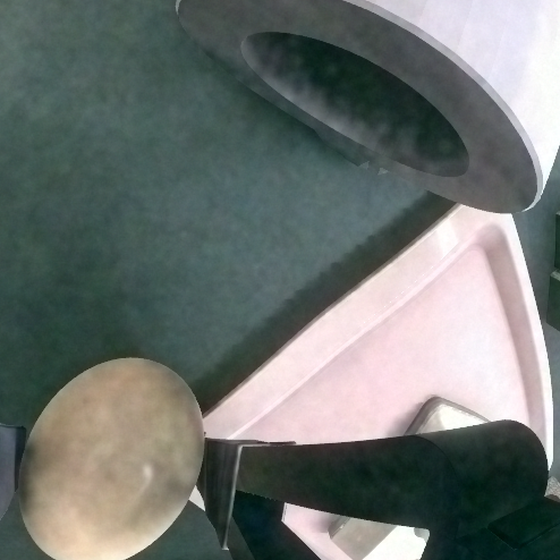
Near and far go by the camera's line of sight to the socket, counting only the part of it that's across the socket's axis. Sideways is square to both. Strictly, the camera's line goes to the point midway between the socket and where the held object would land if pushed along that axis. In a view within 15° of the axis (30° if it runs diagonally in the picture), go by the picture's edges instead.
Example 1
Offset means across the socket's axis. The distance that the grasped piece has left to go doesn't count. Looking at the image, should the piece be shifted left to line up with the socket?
No
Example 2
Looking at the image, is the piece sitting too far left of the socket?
Yes
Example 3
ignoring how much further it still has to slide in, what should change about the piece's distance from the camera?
make it closer
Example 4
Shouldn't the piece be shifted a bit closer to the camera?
Yes
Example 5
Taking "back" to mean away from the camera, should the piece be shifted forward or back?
forward
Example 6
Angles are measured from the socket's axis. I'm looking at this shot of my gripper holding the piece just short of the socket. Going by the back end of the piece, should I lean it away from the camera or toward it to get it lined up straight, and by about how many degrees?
Away from the camera, 12°
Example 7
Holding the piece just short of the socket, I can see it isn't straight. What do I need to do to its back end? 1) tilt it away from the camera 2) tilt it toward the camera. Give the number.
1
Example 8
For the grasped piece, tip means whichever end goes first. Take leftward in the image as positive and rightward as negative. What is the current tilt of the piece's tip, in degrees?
5°
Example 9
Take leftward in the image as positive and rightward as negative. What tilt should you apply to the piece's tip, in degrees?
-5°
